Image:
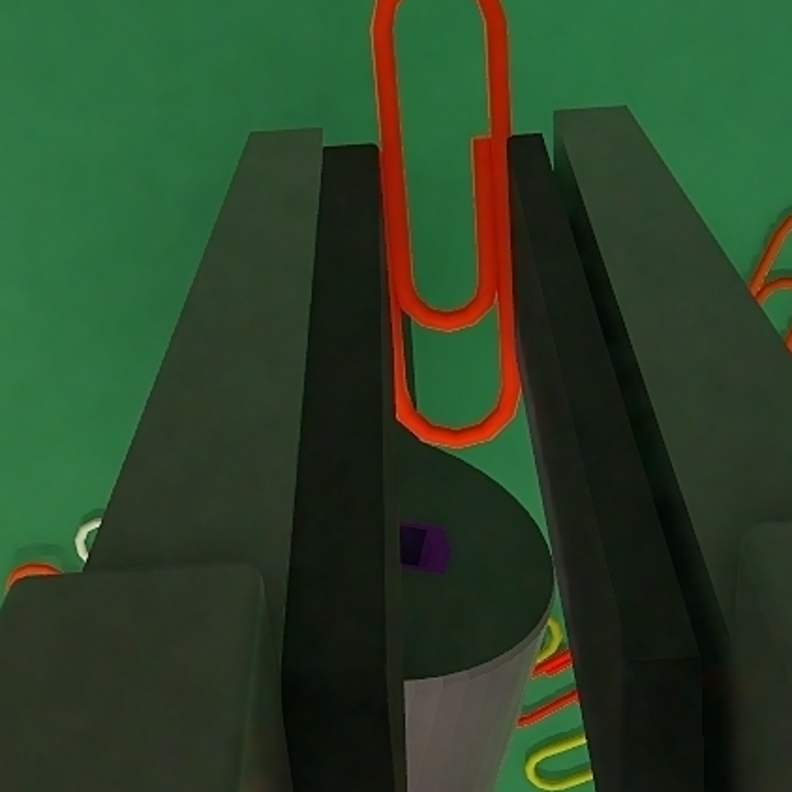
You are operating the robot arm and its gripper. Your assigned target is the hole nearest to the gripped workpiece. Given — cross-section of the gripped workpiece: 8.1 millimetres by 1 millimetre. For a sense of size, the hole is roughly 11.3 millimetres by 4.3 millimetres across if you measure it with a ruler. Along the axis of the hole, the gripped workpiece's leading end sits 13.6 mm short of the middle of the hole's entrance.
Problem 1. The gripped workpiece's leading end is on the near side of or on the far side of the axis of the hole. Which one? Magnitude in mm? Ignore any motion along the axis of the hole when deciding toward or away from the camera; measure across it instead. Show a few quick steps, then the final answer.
Leading end at (457, 448), hole at (351, 536)
Gap along the axis ≈ 13.6 mm
Pushed straight in, it lands at (415, 623)
Its miss has a component of 71.0 px to the near side
Scale that way ≈ 9.32 px/mm
Offset = 71.0 / 9.32 = 7.6 mm
So: near side, 7.6 mm
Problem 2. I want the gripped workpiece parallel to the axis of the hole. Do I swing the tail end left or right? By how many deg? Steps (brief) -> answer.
Leading end at (457, 448)
20 mm back along its center line: (435, 105)
If it were straight, that would be at (534, 130)
The difference has a component of 101.9 px left
At about 18.87 px/mm, that's 101.9 / 18.87 = 5.4 mm
Its tail end leans asin(5.4 / 20) = 16° that way, so its leading end points right
So: right, 16°
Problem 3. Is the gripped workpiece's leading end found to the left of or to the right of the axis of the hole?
right
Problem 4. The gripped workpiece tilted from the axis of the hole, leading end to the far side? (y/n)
no
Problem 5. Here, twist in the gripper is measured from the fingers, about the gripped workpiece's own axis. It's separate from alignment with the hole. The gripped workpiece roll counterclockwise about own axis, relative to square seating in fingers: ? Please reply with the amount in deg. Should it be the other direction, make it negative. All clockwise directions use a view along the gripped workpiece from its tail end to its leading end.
-7
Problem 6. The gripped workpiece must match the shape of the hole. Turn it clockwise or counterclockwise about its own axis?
counterclockwise
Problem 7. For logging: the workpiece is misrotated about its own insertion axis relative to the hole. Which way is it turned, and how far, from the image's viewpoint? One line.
clockwise 6 degrees
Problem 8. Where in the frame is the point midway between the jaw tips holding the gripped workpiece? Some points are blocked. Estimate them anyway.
(444, 237)
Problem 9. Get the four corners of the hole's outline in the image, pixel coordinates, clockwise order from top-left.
(272, 505), (432, 530), (432, 568), (266, 542)
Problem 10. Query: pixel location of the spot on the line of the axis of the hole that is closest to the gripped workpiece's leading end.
(385, 367)
